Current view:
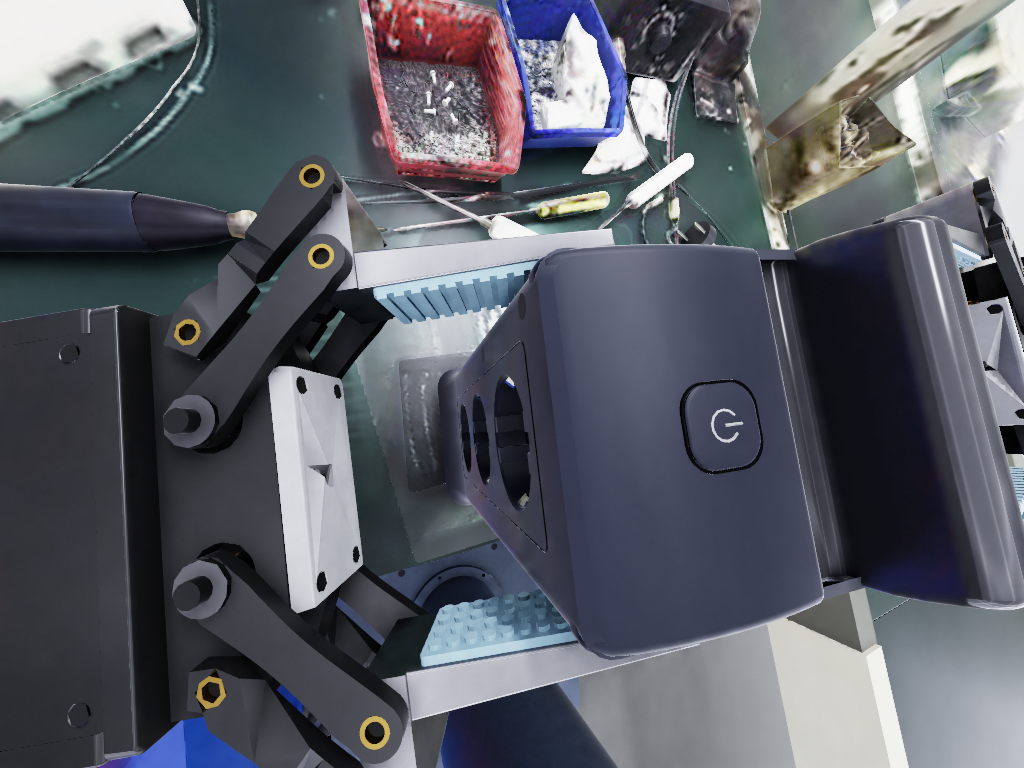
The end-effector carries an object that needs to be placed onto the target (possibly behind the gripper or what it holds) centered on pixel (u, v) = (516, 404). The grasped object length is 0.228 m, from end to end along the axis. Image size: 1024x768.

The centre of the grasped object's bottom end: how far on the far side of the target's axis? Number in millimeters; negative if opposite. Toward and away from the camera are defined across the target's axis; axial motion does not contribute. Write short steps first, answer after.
Leading end at [512, 429], target at [516, 404]
Gap along the axis ≈ 23.2 mm
Pushed straight on, it lands at [502, 430]
Its miss has a component of 17.5 px closer to the camera
Scale that way ≈ 1.13 px/mm
Offset = 17.5 / 1.13 = 15.5 mm
Answer: -15.5

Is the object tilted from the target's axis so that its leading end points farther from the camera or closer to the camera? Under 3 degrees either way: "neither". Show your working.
If it were straight, the object would be seen about 20° from end-on
It's seen about 13° from end-on
Its tail end leans 20 - 13 = 7° closer to the camera, so its leading end points farther from the camera
Answer: farther
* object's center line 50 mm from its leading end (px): [530, 429]
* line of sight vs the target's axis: 21 degrees
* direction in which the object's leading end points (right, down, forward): [-0.23, 0.13, 0.97]
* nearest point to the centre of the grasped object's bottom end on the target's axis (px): [527, 401]
